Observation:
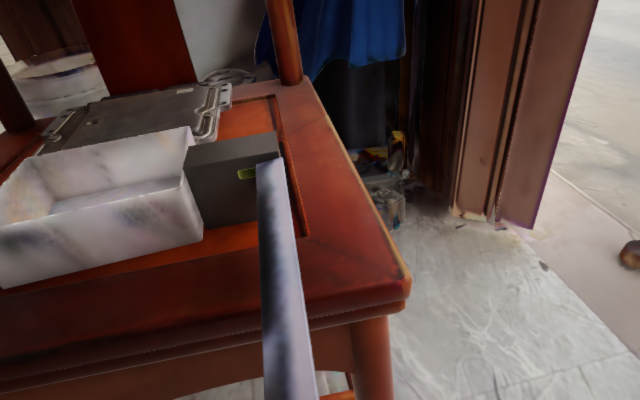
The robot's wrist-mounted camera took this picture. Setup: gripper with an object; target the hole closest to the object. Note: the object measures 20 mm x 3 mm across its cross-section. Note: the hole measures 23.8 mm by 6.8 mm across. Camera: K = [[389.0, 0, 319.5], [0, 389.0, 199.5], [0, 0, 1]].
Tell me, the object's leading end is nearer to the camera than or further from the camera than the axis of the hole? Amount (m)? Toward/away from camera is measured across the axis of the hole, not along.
nearer, 0.0090 m

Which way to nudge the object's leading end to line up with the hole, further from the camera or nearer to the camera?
further

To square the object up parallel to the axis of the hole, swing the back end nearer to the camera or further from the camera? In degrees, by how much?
nearer, 2°

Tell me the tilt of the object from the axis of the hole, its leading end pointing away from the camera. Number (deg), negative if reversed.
-2

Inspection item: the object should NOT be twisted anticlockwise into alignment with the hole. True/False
True

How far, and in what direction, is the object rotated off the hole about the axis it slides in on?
7 degrees counterclockwise
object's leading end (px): [269, 162]
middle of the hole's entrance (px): [256, 171]
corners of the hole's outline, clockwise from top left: [238, 170], [271, 164], [273, 172], [240, 178]
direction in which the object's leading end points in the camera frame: [-0.15, -0.59, 0.79]
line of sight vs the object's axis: 31°
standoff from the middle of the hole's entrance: 0.0033 m
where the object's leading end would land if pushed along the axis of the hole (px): [269, 160]
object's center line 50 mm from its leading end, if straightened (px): [273, 203]
